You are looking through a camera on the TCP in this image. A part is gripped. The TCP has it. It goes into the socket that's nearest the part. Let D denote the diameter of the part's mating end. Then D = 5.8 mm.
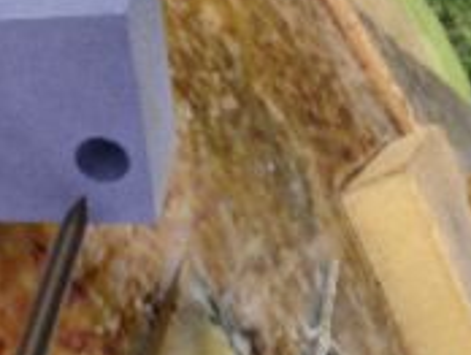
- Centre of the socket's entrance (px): (101, 160)
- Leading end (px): (83, 197)
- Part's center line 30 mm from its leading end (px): (48, 303)
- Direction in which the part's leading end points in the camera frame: [0.20, -0.67, 0.72]
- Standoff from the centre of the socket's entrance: 1 mm
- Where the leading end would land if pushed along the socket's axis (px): (84, 195)
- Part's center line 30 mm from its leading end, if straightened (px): (48, 303)
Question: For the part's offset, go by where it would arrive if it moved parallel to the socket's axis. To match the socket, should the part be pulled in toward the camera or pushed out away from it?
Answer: Pulled in
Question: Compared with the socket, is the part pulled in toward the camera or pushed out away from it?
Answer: Pushed out
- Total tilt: 0.2°
